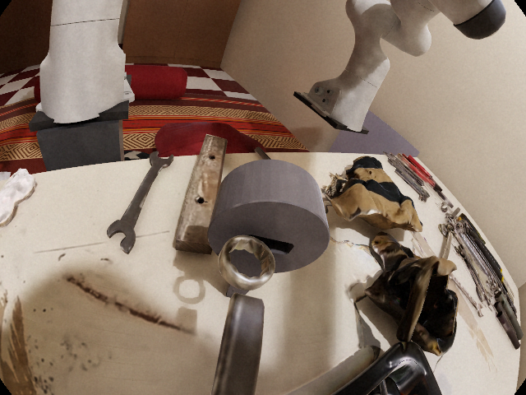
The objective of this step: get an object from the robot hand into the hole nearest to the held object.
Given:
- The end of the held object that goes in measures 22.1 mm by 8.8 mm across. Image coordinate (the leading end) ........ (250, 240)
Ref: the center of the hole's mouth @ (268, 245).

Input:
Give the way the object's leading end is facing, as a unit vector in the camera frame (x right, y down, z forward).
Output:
[0.12, -0.67, 0.73]

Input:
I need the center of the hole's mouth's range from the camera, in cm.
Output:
10.5 cm

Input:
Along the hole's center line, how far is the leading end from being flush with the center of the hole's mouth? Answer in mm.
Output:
5.3 mm

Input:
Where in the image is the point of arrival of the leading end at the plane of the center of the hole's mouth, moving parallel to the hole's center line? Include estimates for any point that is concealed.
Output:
(251, 230)

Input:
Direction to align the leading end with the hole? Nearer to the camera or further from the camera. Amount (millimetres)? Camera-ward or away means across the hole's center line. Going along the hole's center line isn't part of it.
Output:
Further, 10.6 mm

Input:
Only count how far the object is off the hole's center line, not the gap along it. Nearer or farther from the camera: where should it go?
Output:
farther

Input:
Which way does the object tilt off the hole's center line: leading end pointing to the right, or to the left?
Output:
Right

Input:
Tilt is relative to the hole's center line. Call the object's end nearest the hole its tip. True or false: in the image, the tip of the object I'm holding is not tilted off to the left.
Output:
True

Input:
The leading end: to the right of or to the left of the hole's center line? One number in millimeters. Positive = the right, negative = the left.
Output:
-8.0

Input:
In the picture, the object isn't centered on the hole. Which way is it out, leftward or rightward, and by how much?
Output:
Leftward, 8.0 mm

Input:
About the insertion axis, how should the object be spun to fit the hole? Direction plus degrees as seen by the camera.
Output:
CCW 5°

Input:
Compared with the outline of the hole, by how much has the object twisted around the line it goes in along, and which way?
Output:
Clockwise, 5°.
